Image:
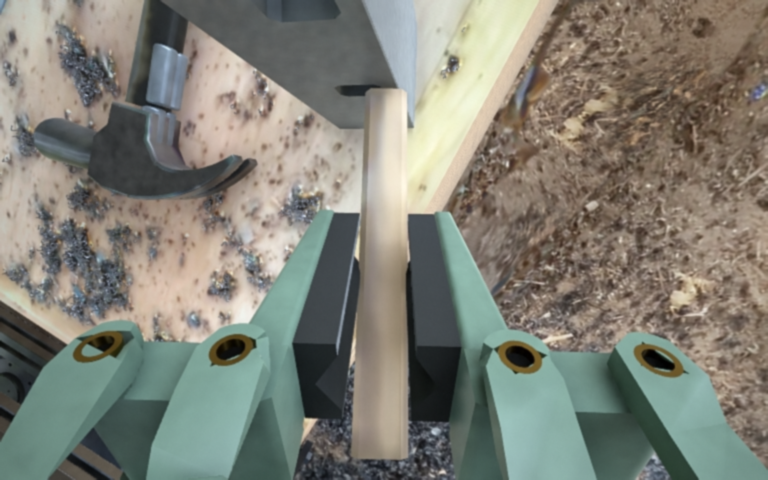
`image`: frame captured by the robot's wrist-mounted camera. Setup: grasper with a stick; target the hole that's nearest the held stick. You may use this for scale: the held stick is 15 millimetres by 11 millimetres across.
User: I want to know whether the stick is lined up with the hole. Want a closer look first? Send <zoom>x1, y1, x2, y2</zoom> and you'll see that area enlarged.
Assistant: <zoom>290, 70, 500, 280</zoom>
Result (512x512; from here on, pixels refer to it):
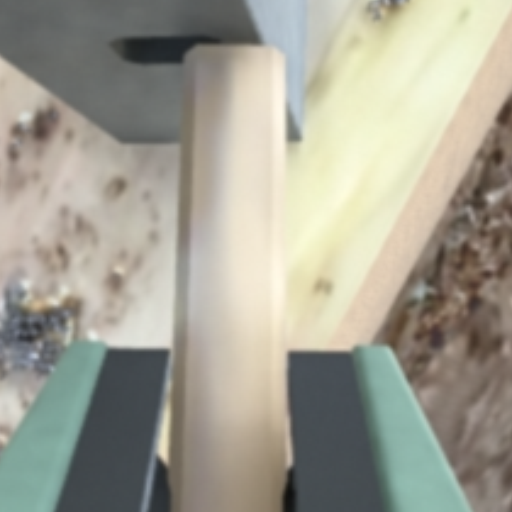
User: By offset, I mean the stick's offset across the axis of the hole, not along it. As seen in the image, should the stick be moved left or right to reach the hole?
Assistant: Left
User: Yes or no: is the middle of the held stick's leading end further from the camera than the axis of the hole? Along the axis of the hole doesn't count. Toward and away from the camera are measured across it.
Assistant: No
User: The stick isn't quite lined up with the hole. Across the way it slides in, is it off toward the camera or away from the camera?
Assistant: toward
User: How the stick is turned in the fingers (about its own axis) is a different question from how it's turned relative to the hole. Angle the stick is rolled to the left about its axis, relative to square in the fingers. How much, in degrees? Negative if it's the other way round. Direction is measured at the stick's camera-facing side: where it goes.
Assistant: -0.4
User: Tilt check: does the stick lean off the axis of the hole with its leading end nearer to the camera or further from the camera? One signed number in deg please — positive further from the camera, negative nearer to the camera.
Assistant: 23.9
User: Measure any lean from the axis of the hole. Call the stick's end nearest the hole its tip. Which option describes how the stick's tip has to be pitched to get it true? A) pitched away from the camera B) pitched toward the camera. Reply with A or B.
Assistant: B
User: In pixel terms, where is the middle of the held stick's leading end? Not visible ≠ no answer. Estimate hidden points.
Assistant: [234, 70]
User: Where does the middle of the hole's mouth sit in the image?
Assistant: [170, 50]
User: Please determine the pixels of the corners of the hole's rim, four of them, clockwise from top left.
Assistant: [102, 38], [219, 34], [234, 62], [127, 65]
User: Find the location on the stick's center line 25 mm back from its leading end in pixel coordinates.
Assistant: [232, 216]
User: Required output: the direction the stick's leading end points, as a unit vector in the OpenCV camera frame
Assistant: [0.02, -0.95, 0.31]
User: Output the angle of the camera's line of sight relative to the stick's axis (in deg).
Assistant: 50.7
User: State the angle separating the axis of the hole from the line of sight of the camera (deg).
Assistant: 73.6
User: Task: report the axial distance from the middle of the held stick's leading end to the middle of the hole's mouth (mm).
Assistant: 3.3
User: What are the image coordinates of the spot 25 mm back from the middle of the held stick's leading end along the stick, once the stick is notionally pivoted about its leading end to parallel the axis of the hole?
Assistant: [230, 238]
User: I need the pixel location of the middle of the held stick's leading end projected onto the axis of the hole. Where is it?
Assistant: [170, 72]
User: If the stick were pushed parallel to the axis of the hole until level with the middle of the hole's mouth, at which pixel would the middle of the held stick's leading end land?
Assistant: [235, 48]
